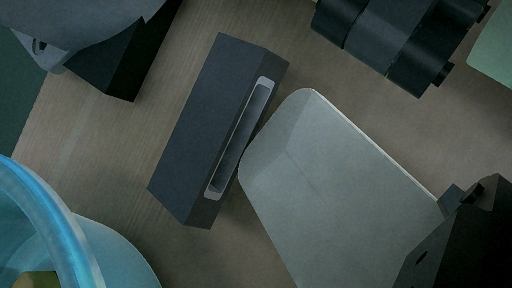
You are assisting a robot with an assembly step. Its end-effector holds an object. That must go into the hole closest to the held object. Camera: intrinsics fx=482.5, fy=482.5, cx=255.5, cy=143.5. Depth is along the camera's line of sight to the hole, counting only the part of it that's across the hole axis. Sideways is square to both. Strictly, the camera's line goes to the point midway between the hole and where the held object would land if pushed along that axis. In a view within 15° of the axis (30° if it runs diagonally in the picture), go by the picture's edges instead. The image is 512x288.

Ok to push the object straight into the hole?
No. Swing the object's rear end 14 degrees up in the image and 10 degrees away from the camera, pivoting on its leading end. Roll it 5 degrees counterclockwise, as seen from its rear end. Shift the object 11.4 mm down in the image and 5.0 mm toward the camera. Then push it straight in.
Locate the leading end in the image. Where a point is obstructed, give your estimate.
[269, 127]
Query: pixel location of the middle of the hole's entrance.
[239, 139]
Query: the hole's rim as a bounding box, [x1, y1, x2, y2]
[206, 82, 271, 193]
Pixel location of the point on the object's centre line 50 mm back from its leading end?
[320, 191]
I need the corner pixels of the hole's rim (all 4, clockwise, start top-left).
[257, 82], [271, 89], [221, 193], [206, 190]
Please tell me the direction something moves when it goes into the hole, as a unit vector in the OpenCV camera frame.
[-0.59, -0.36, 0.73]
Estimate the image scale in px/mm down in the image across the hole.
2.3
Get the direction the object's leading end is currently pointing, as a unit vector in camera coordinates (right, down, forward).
[-0.33, -0.48, 0.81]
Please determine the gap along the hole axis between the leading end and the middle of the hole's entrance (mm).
7.6 mm
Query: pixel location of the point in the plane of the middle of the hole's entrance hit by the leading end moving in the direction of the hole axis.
[259, 121]
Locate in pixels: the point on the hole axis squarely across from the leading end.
[248, 145]
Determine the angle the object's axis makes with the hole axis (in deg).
17 degrees
